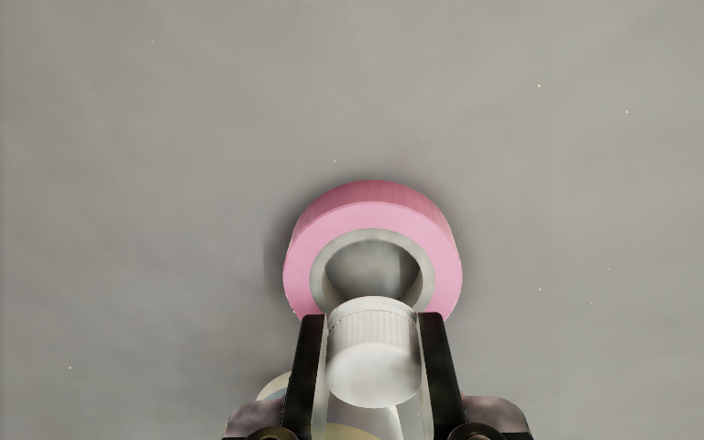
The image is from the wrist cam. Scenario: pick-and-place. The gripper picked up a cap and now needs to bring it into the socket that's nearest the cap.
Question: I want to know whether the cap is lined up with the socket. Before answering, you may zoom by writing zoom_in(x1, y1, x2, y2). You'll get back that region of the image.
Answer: zoom_in(220, 220, 440, 440)
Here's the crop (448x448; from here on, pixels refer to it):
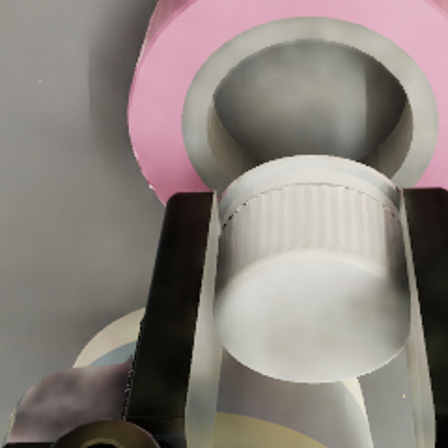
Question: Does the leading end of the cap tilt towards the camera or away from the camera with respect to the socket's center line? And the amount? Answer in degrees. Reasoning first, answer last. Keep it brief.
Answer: Leading end at (311, 225)
10 mm back along its center line: (313, 284)
If it were straight, that would be at (312, 276)
The difference has a component of 7.8 px away from the camera
At about 5.9 px/mm, that's 7.8 / 5.9 = 1.3 mm
Its rear end leans asin(1.3 / 10) = 7° that way, so its leading end points towards the camera
=> Towards, 7°
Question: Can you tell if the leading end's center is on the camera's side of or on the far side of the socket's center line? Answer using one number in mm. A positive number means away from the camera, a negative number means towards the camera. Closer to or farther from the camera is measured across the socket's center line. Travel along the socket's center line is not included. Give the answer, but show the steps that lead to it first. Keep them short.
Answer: Leading end at (311, 225), socket at (309, 129)
Gap along the axis ≈ 9.8 mm
Pushed straight in, it lands at (311, 181)
Its miss has a component of 52.1 px away from the camera
Scale that way ≈ 5.67 px/mm
Offset = 52.1 / 5.67 = 9.2 mm
=> 9.2
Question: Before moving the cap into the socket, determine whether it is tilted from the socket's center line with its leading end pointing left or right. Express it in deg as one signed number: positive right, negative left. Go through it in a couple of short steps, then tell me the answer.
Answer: Leading end at (311, 225)
10 mm back along its center line: (313, 284)
If it were straight, that would be at (312, 276)
The difference has a component of 0.9 px right
At about 7.77 px/mm, that's 0.9 / 7.77 = 0.1 mm
Its rear end leans asin(0.1 / 10) = 1° that way, so its leading end points left
=> -1
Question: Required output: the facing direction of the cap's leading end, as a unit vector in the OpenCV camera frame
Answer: [0.02, -0.57, 0.82]
